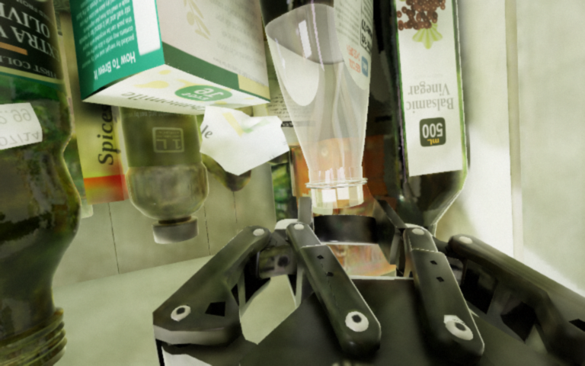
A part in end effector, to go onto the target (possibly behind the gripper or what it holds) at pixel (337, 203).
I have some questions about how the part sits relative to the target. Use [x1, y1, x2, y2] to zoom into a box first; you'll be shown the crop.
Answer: [280, 150, 410, 280]
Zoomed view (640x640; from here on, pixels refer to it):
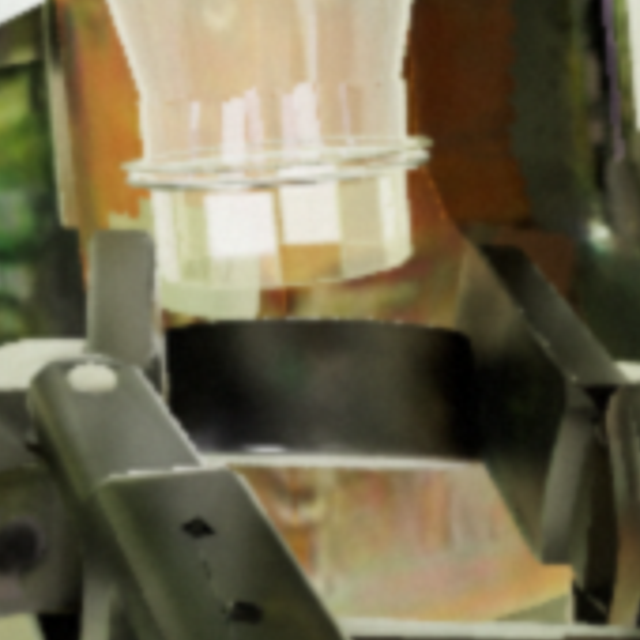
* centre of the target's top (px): [282, 264]
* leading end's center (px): [309, 336]
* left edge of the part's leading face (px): [155, 336]
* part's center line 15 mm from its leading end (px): [312, 460]
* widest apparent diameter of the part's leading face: 317 px
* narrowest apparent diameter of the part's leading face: 37 px
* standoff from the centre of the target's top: 7 mm
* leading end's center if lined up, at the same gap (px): [286, 314]
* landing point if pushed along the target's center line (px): [305, 282]
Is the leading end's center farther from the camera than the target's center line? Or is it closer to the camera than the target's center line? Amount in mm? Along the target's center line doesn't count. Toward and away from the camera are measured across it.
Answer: Can't tell exactly from this view: somewhere between 16 mm closer and 4 mm closer. I'd look again from closer, or from another side.
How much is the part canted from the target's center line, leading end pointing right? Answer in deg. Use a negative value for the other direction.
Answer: +3
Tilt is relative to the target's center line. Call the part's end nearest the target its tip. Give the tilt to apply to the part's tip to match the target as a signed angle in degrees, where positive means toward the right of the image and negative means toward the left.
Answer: -3°
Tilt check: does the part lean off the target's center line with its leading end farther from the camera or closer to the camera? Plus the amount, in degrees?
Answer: farther, 20°
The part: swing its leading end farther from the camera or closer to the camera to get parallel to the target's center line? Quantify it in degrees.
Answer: closer, 20°
